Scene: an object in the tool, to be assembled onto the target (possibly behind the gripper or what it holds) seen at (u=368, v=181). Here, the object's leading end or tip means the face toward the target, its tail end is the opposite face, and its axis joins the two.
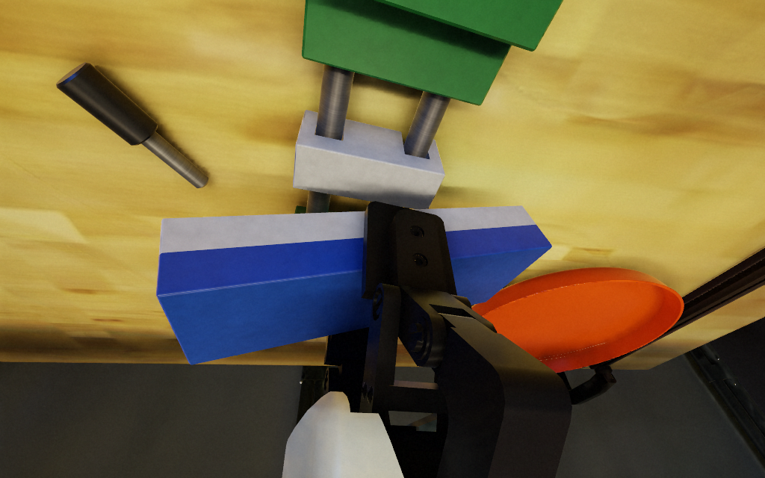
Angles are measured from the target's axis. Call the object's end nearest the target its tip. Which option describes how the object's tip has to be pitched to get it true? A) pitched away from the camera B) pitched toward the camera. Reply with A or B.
A

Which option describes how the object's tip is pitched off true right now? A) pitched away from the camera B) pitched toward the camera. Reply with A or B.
B

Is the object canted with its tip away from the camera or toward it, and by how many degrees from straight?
Tip toward the camera, 8°

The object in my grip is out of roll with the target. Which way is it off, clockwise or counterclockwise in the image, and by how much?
Clockwise, by 4°.

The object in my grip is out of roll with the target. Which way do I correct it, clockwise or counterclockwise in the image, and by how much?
Counterclockwise, by 4°.

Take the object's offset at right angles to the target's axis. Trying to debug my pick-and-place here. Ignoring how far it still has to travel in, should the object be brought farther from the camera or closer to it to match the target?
Closer

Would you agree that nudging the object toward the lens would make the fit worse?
No

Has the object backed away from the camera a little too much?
Yes

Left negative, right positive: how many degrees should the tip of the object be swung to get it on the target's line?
16°

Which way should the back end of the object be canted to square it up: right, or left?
It should be canted left.

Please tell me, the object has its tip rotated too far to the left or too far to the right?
Too far to the left.
